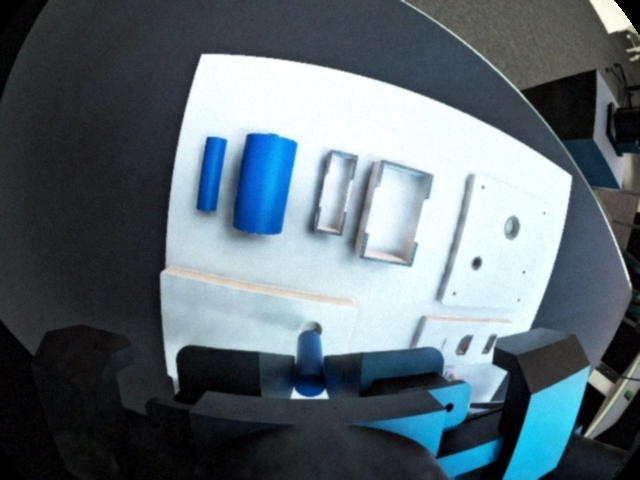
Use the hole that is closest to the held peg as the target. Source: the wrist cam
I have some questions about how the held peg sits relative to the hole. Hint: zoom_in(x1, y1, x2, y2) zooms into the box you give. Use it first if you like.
zoom_in(210, 290, 360, 440)
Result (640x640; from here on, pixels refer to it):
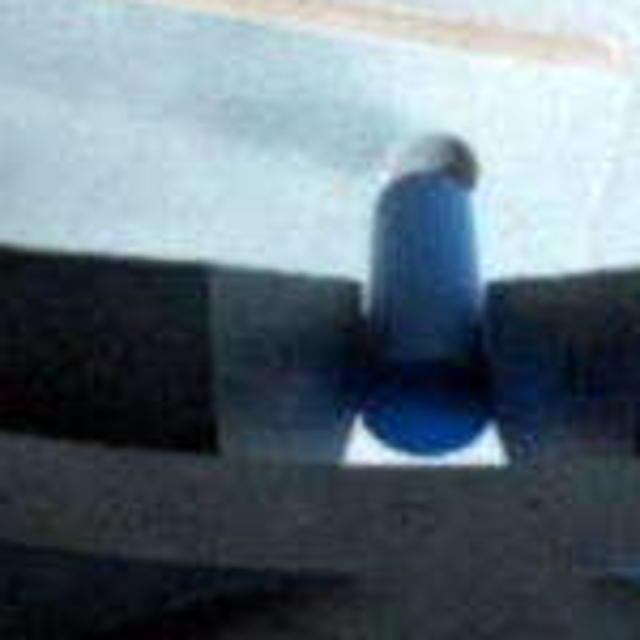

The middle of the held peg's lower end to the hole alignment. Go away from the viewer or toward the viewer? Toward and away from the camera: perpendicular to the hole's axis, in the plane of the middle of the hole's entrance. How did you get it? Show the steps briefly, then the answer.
Leading end at (423, 215), hole at (429, 173)
Gap along the axis ≈ 19.5 mm
Pushed straight in, it lands at (419, 152)
Its miss has a component of 21.6 px toward the viewer
Scale that way ≈ 4.82 px/mm
Offset = 21.6 / 4.82 = 4.5 mm
Answer: away

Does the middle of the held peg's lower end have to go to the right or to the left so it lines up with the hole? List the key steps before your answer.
Leading end at (423, 215), hole at (429, 173)
Gap along the axis ≈ 19.5 mm
Pushed straight in, it lands at (419, 152)
Its miss has a component of 8.7 px to the left
Scale that way ≈ 5.78 px/mm
Offset = 8.7 / 5.78 = 1.5 mm
Answer: right

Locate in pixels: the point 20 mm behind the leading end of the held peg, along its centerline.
(424, 283)

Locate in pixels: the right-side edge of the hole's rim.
(478, 169)

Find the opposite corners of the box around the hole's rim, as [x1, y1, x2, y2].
[381, 132, 477, 212]

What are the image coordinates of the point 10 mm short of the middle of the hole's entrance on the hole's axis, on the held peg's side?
(432, 204)

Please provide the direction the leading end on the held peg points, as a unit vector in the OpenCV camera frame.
[-0.04, -0.13, 0.99]
